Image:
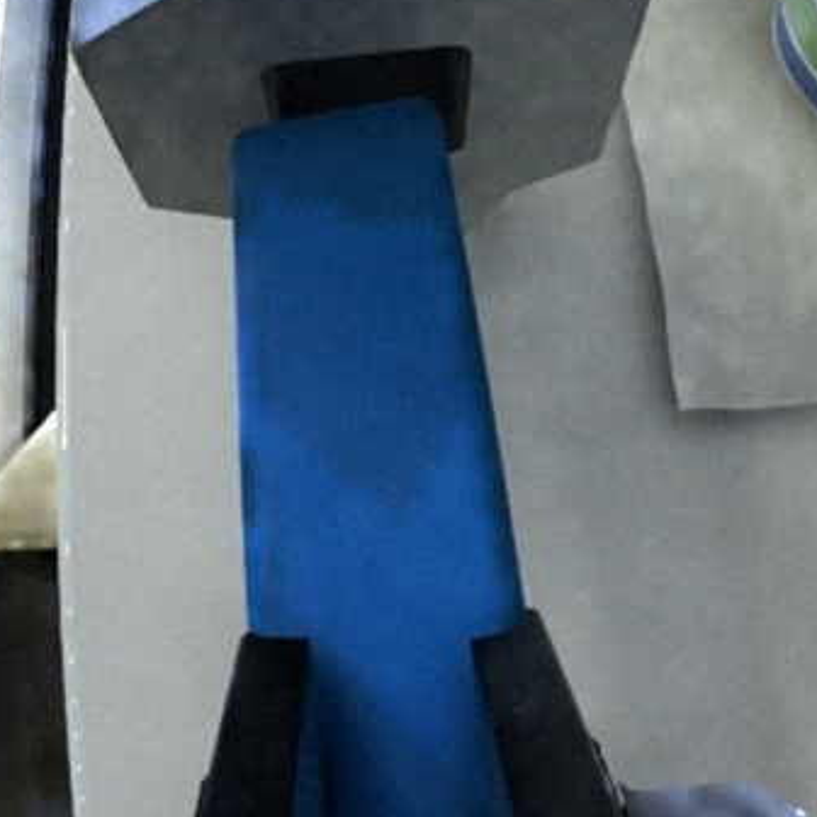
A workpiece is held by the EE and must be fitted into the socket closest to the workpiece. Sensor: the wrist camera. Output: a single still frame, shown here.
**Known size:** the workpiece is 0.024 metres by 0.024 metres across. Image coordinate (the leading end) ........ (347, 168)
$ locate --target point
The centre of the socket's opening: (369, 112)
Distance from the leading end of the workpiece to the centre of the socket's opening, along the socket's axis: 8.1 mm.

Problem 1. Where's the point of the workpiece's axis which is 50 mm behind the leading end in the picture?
(390, 573)
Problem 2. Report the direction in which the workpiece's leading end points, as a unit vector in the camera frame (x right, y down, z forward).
[-0.09, -0.82, 0.56]
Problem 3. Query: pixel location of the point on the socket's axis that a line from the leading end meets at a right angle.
(376, 167)
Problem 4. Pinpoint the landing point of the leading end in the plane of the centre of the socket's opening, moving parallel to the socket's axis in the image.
(341, 113)
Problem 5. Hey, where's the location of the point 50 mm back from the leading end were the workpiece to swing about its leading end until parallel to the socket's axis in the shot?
(391, 588)
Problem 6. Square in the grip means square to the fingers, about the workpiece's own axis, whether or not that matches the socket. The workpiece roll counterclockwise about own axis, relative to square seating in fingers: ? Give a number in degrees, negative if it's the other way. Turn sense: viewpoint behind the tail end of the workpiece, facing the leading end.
+5
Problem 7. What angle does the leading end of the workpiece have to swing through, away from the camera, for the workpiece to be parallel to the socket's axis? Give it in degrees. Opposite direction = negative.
-10
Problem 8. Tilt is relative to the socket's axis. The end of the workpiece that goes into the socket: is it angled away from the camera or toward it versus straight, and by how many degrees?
Away from the camera, 10°
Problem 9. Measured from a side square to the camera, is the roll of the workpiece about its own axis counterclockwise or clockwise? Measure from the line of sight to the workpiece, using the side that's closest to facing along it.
counterclockwise
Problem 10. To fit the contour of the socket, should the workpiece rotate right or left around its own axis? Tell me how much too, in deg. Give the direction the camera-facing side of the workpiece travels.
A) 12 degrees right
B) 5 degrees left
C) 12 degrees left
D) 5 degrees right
D
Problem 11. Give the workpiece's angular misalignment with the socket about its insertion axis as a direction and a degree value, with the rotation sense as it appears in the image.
anticlockwise 5 deg
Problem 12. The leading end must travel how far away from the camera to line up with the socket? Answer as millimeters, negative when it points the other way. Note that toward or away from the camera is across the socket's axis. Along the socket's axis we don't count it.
+0.5
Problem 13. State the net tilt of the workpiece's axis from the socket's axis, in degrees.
10 degrees
